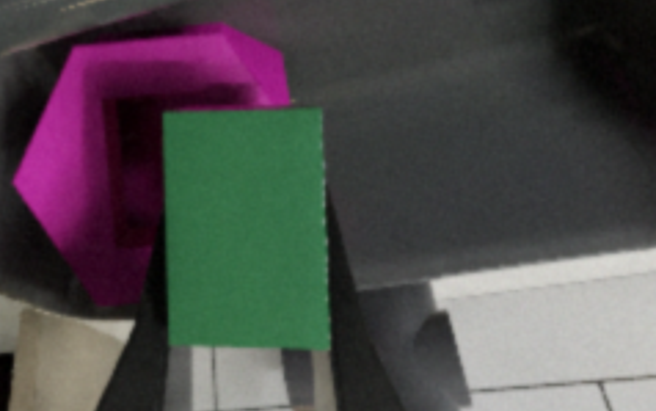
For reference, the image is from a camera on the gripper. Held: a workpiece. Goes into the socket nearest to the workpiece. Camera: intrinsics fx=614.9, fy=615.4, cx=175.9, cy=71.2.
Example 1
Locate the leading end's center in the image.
[247, 192]
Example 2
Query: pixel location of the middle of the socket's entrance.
[159, 169]
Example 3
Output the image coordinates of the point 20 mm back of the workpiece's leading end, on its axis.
[246, 209]
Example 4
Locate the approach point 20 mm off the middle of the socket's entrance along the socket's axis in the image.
[150, 182]
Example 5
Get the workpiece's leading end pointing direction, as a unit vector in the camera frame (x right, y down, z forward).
[0.13, 0.03, 0.99]
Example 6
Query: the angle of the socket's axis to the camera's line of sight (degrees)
10
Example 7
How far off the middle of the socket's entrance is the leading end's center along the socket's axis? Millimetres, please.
Unclear from nearly end-on: probably 16 to 33 mm. A side view would help.
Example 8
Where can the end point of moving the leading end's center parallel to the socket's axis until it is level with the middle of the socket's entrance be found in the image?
[244, 176]
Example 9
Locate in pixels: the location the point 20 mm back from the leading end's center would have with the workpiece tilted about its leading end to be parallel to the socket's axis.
[251, 211]
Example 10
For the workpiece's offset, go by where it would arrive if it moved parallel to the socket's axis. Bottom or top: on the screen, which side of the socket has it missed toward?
bottom
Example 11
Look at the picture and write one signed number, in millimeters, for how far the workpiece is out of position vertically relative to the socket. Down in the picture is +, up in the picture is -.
+1.5 mm
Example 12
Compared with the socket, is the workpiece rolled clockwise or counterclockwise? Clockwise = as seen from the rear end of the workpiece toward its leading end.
Clockwise
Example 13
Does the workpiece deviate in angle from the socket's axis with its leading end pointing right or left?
Right
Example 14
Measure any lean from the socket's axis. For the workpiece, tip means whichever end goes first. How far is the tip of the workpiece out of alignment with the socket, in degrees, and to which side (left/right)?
3 degrees, right
